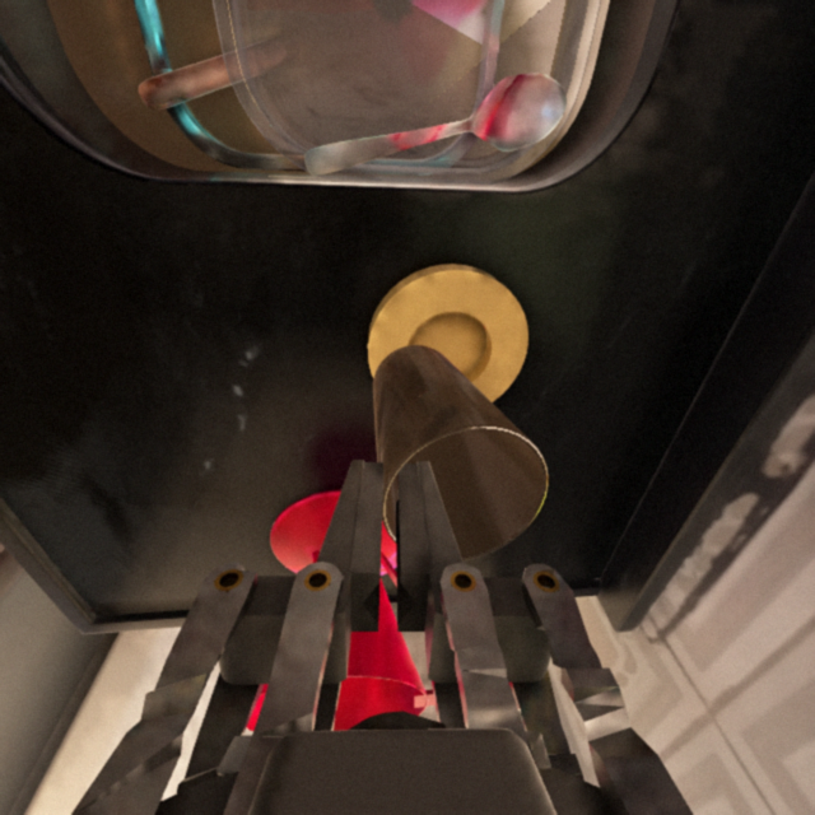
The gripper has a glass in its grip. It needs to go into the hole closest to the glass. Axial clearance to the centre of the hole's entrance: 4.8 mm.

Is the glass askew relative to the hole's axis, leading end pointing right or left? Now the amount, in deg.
Left, 6 deg
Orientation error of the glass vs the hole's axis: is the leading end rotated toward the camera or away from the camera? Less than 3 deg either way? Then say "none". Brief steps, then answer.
If it were straight, the glass would be seen about 31° from end-on
It's seen about 26° from end-on
Its back end leans 31 - 26 = 5° toward the camera, so its leading end points away from the camera
Answer: Away
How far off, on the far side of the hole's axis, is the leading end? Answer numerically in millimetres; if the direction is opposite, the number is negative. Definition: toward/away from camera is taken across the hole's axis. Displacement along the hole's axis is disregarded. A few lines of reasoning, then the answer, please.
Leading end at (413, 383), hole at (449, 353)
Gap along the axis ≈ 4.8 mm
Pushed straight in, it lands at (412, 379)
Its miss has a component of 13.3 px away from the camera
Scale that way ≈ 1.39 px/mm
Offset = 13.3 / 1.39 = 9.6 mm
Answer: 9.6
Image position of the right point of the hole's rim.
(491, 340)
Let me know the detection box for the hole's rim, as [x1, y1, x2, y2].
[406, 311, 491, 390]
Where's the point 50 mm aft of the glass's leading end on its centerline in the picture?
(430, 421)
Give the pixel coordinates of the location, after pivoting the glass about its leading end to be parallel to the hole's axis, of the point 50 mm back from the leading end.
(423, 431)
